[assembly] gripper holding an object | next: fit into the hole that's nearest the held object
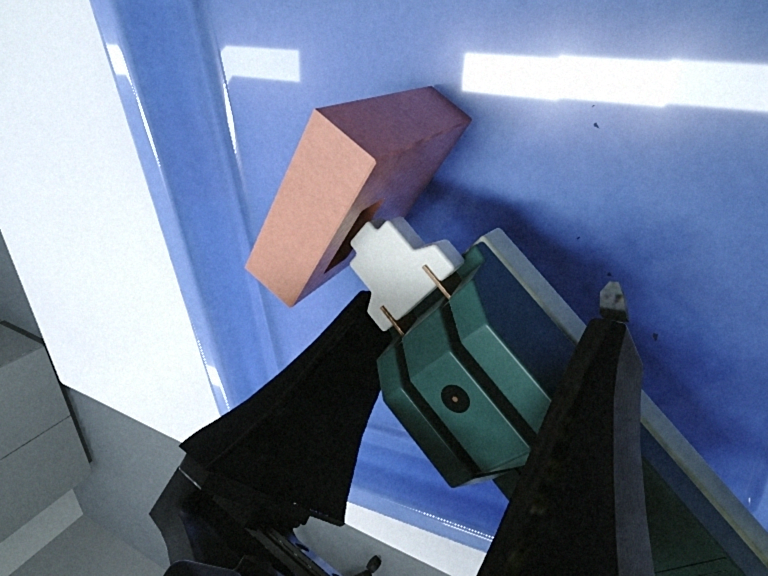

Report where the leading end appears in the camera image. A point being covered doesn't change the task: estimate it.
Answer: (365, 229)

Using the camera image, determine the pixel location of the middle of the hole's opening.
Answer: (353, 236)

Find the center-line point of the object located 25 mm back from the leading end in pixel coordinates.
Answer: (420, 296)

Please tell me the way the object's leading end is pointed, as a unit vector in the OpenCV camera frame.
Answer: [-0.63, -0.77, 0.14]

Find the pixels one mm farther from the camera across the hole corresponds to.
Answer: 0.7

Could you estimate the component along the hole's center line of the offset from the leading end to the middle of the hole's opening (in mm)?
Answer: 1.3

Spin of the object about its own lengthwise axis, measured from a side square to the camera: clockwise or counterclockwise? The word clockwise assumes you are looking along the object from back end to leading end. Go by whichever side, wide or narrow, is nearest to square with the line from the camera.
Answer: counterclockwise

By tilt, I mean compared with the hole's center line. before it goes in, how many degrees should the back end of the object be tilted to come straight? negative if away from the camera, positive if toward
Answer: -3°

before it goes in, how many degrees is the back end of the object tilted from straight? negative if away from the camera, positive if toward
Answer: +3°

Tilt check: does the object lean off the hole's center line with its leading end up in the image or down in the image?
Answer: up

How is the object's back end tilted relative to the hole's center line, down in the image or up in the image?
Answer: down

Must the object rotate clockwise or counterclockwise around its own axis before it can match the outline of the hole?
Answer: counterclockwise

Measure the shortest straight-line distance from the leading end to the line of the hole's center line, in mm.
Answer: 3.9
